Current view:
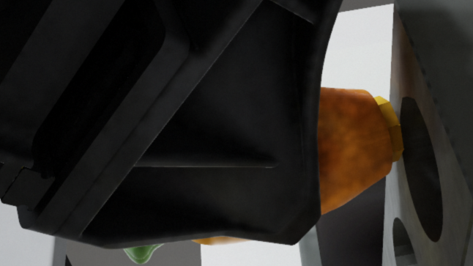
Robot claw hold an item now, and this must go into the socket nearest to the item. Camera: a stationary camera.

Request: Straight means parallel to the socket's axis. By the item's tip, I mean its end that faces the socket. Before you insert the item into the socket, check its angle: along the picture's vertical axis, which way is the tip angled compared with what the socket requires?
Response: Up
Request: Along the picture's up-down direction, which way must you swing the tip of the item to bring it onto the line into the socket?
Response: Downward
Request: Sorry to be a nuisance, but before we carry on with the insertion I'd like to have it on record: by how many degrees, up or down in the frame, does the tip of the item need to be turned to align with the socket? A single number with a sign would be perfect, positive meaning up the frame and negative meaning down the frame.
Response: -4.4°
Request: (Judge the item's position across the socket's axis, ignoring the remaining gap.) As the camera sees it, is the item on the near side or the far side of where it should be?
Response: the far side
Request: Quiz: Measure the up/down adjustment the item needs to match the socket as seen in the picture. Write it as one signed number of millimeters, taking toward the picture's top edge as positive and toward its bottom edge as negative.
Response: -12.1 mm
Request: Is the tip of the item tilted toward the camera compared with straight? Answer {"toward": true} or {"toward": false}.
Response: {"toward": false}
